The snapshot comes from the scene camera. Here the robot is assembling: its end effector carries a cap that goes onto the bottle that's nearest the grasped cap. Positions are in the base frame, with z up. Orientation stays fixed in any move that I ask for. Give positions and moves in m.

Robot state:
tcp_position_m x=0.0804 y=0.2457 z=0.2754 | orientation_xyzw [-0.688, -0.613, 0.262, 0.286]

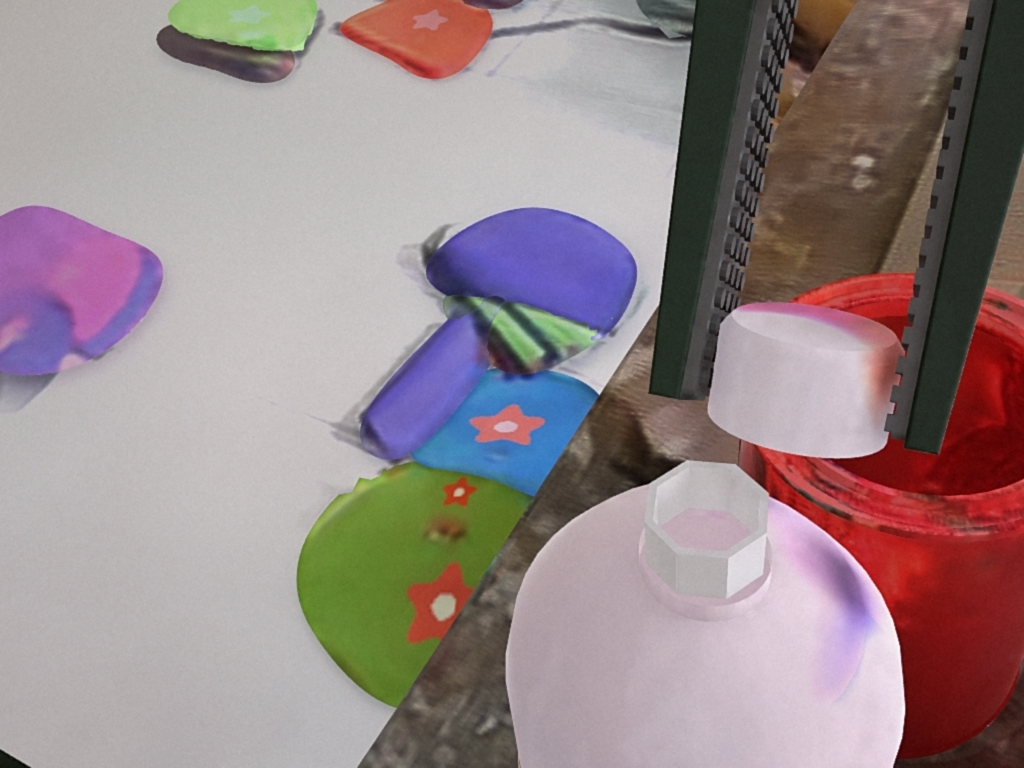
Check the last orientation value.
[-0.688, -0.613, 0.262, 0.286]
